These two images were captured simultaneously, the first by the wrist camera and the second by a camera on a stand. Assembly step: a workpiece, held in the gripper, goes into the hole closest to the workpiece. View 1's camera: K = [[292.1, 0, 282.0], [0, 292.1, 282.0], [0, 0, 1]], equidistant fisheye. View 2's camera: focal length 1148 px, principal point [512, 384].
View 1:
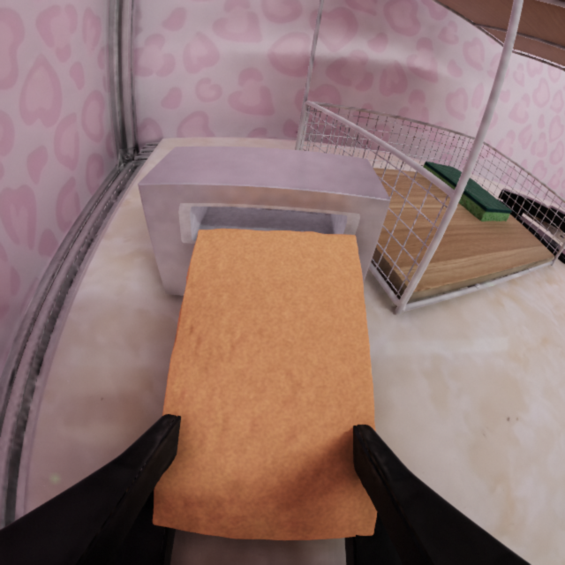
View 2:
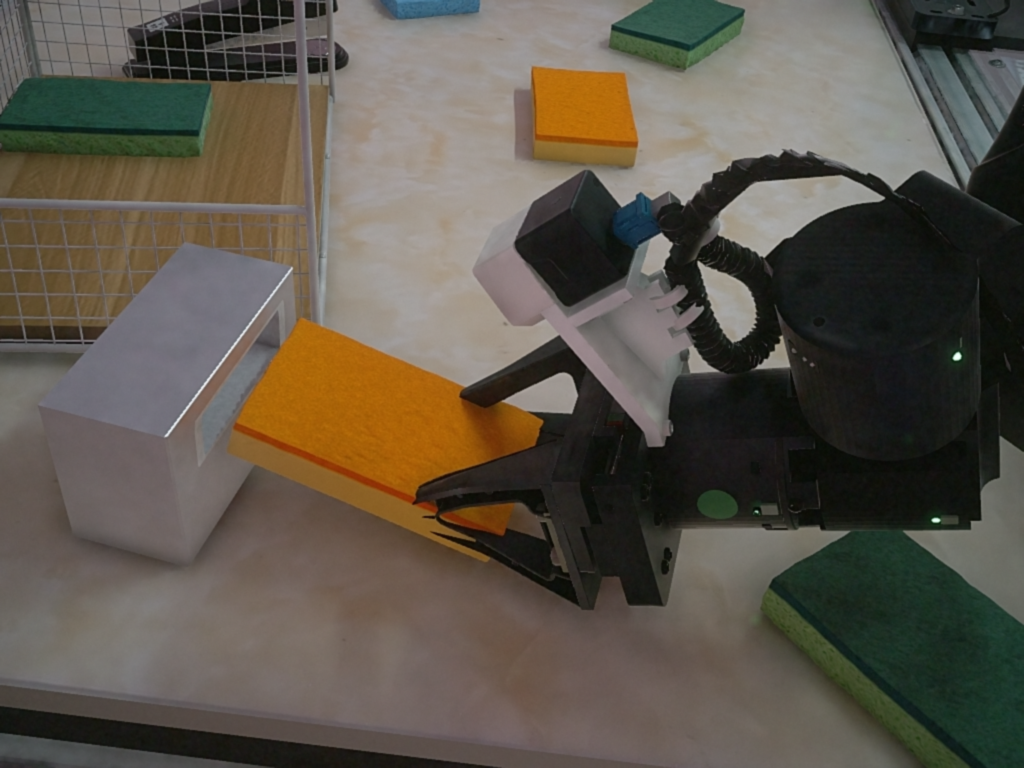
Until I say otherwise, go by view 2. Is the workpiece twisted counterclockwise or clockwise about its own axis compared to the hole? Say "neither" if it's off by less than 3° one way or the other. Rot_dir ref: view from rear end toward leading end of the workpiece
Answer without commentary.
neither
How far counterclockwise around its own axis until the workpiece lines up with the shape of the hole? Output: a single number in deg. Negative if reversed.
-1
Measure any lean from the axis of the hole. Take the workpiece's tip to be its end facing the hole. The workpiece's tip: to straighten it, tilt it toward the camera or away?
Away, by 11°.
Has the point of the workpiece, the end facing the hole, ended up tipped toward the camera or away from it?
Toward the camera
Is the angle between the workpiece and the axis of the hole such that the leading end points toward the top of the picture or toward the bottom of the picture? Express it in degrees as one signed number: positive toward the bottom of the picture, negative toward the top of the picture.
-9
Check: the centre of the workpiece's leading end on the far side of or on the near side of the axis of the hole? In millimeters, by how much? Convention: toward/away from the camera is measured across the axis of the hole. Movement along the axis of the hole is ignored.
Far side, 5 mm
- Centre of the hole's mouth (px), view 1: [265, 227]
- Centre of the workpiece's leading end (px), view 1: [274, 242]
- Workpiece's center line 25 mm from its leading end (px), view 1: [271, 292]
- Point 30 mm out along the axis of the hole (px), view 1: [258, 272]
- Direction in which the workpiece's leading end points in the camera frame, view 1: [0.03, -0.86, 0.51]
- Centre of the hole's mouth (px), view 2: [243, 379]
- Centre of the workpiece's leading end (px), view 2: [263, 381]
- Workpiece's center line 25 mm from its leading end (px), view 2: [320, 405]
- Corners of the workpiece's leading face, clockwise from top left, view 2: [299, 316], [292, 345], [224, 452], [231, 422]
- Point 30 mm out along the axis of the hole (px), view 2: [312, 396]
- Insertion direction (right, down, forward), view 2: [-0.96, -0.23, 0.16]
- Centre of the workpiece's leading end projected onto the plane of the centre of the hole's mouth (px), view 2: [248, 378]
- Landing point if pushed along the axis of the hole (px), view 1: [275, 233]
